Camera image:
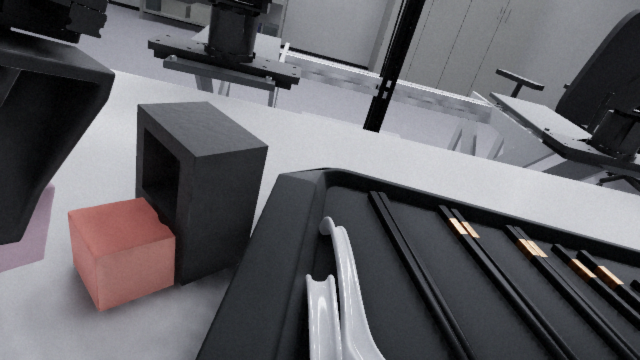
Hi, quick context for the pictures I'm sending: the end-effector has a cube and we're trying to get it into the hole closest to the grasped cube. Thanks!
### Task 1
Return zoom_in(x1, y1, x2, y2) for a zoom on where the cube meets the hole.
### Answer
zoom_in(0, 30, 330, 360)
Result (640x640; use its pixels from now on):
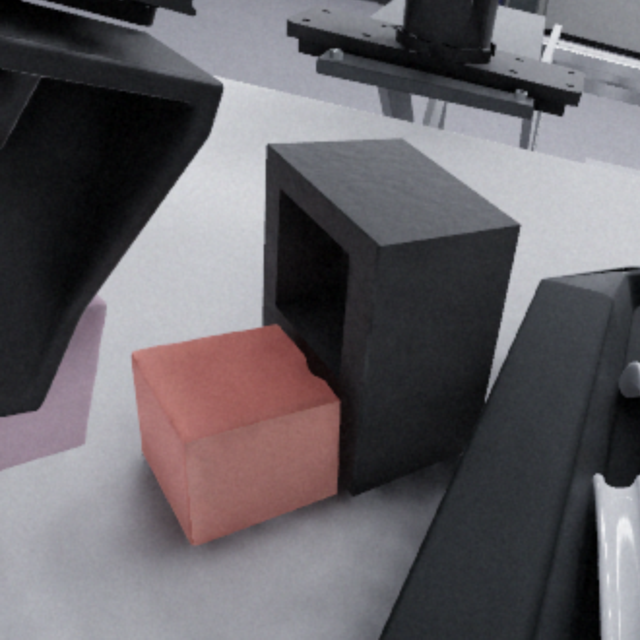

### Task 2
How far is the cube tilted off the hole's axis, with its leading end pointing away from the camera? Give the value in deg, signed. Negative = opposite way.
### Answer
16

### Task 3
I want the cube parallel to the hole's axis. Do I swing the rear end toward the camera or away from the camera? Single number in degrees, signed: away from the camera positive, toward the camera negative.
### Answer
16

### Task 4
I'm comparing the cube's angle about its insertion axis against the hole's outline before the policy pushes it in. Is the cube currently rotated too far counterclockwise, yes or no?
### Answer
No.
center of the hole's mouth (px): [309, 283]
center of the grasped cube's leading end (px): [50, 330]
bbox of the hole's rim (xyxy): [275, 186, 350, 381]
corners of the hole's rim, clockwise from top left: [279, 186], [350, 254], [339, 381], [275, 306]
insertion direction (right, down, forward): [0.69, -0.18, 0.70]
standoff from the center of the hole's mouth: 53 mm
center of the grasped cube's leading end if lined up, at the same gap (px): [50, 329]
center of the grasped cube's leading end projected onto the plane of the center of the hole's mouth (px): [309, 284]
